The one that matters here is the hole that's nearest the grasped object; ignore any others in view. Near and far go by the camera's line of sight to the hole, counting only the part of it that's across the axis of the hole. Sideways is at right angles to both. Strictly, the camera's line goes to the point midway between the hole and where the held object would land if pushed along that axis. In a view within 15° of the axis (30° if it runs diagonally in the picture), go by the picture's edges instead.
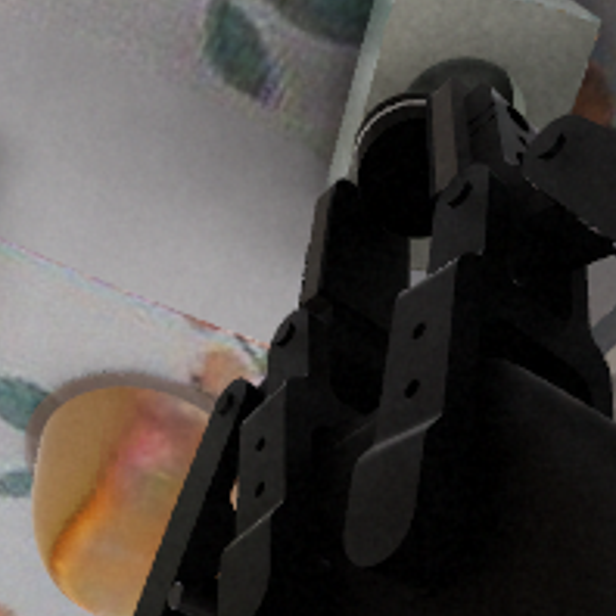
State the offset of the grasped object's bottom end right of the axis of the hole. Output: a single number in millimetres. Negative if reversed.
-13.6
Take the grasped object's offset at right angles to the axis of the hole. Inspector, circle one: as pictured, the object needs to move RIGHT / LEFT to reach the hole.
Right
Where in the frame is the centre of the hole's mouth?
[462, 120]
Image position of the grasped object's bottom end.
[411, 145]
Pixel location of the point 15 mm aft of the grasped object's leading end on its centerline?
[420, 170]
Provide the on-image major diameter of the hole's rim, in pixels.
131
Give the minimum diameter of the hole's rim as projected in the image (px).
120
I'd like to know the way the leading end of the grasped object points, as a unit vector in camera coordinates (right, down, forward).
[-0.19, -0.42, 0.89]
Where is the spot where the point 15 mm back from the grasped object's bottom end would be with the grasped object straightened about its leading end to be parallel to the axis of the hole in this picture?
[420, 171]
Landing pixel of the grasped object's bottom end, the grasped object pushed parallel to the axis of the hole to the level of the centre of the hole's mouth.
[405, 129]
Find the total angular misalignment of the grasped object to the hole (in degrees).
0.7
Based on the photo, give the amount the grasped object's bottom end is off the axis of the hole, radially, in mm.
14.1
